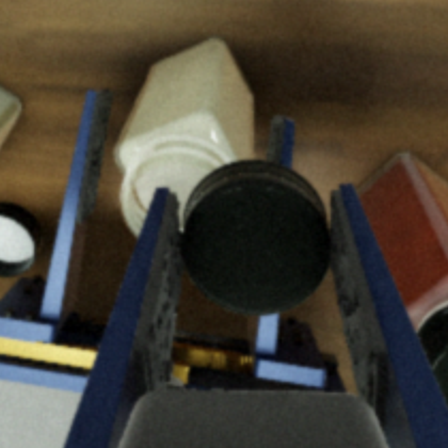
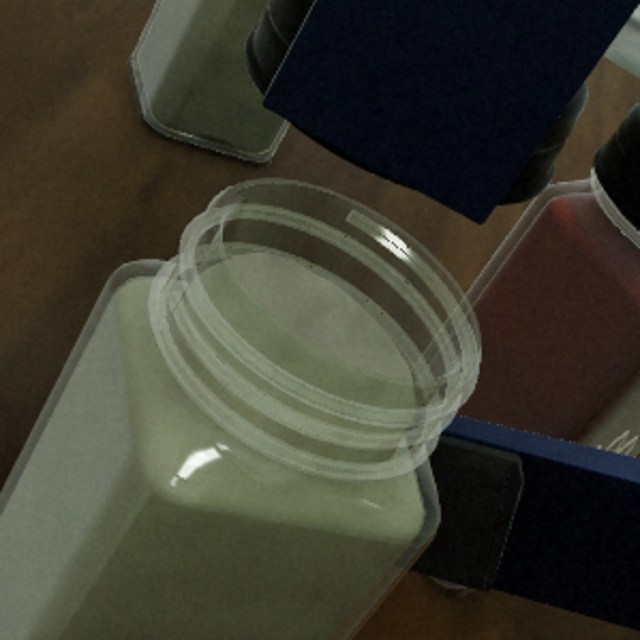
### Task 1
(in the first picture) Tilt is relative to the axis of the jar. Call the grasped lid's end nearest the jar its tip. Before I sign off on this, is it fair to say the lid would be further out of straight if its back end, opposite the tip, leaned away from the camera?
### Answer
No
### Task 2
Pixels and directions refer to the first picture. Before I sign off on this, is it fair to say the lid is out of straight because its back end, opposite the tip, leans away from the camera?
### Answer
No
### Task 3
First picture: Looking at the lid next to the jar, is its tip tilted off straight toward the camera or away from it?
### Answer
Its tip is tilted off away from the camera.
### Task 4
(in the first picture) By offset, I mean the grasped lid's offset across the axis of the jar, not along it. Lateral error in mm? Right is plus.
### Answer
23.5 mm
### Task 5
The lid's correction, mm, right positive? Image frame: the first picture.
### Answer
-23.5 mm
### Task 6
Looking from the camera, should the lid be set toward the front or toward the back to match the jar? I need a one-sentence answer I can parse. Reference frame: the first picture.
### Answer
It should be set toward the back.
